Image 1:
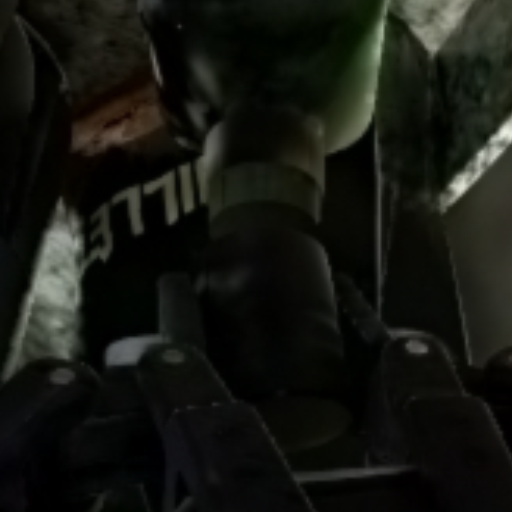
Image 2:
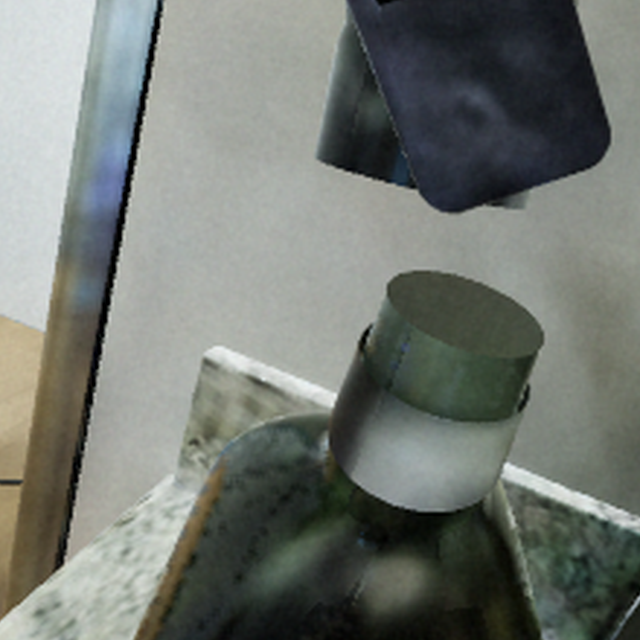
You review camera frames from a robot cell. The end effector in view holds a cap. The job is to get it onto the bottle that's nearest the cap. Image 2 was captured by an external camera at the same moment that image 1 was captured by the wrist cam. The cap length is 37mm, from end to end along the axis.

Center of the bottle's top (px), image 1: (263, 232)
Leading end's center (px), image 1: (257, 270)
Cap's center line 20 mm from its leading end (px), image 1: (268, 350)
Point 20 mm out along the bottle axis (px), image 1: (262, 304)
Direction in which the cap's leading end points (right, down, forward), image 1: [-0.02, -0.81, 0.59]
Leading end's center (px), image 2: (425, 182)
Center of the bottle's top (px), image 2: (468, 308)
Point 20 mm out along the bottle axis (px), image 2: (510, 198)
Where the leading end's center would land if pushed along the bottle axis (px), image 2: (388, 292)
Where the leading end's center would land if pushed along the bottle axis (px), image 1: (259, 201)
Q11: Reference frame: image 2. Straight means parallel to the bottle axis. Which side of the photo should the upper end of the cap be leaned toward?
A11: The right.
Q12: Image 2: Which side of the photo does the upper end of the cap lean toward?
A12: The left.
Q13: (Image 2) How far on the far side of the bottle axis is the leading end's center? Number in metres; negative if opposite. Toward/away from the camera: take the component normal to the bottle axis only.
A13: -0.0039
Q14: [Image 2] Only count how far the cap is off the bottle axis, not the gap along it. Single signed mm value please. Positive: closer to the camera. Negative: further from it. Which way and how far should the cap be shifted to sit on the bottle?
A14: -3.9
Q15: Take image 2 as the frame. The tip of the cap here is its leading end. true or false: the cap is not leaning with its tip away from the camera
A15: true
